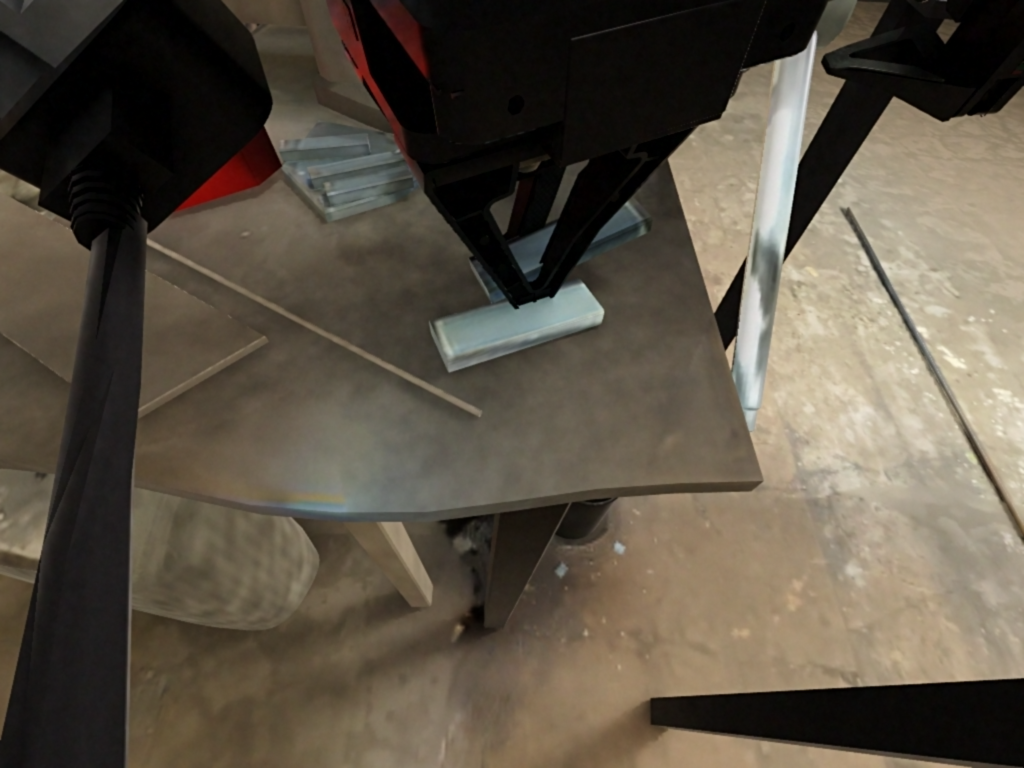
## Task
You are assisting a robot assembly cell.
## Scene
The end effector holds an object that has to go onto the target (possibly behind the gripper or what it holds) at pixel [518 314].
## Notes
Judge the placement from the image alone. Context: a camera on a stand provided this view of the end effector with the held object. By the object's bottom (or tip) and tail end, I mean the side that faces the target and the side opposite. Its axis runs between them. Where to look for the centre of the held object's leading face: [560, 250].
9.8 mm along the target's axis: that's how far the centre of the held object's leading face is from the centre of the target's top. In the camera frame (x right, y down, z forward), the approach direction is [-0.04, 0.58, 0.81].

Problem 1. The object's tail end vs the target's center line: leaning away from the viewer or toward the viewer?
Toward

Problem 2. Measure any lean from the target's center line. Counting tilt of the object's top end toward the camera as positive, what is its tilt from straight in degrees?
9°

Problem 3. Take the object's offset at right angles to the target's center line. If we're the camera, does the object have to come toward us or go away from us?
toward us

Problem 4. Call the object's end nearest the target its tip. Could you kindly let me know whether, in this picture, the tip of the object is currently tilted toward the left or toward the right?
The tip is tilted toward the right.

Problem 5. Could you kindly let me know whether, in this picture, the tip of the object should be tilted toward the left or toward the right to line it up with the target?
The tip should be tilted toward the left.

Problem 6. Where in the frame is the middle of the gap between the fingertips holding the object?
[518, 282]

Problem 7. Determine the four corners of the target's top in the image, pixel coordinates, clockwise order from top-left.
[427, 318], [578, 276], [605, 311], [446, 360]

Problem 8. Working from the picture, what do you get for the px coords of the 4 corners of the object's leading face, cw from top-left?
[471, 268], [622, 202], [650, 232], [491, 304]

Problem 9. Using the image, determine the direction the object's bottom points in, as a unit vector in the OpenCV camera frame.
[0.13, 0.47, 0.88]

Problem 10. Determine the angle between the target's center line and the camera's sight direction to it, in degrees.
45 degrees

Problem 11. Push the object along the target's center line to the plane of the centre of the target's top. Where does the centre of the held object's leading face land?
[556, 272]
